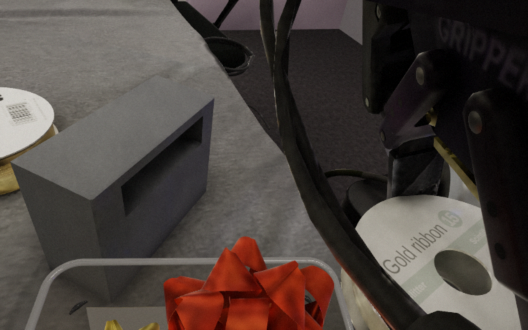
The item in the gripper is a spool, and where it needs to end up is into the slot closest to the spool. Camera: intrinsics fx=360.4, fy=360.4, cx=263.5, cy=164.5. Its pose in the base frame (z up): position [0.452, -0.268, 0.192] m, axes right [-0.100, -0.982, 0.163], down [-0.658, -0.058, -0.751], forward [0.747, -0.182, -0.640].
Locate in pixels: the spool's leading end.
(345, 261)
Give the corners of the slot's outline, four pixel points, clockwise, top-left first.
(120, 186), (203, 114), (201, 143), (124, 218)
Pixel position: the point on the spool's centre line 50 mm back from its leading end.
(475, 290)
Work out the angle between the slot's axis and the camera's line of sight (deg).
65 degrees
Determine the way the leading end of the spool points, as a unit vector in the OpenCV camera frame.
[-0.97, -0.19, 0.11]
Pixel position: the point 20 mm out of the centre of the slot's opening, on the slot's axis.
(201, 175)
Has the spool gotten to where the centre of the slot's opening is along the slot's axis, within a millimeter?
No
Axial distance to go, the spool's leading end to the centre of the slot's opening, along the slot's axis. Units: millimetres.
100 mm
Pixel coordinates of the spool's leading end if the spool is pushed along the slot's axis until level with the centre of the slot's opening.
(137, 169)
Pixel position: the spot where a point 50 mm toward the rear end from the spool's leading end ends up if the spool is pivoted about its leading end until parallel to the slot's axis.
(472, 317)
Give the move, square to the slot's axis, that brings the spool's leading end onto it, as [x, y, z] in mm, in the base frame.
[21.1, -11.6, -12.1]
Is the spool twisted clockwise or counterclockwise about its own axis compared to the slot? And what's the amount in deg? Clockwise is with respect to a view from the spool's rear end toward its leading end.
0 degrees
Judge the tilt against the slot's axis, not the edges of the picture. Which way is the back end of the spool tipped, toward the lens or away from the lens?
Away from the lens
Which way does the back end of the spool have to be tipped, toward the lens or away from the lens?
Toward the lens
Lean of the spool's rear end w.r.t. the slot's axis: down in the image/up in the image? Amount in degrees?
Up, 11 degrees
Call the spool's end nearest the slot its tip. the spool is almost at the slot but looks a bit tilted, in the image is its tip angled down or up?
its tip is angled down.
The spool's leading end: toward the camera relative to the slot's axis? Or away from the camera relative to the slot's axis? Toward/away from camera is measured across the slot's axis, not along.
Toward
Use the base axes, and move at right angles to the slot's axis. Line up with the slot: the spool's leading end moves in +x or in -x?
+x
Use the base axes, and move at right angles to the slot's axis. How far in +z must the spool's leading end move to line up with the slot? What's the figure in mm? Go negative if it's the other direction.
-12
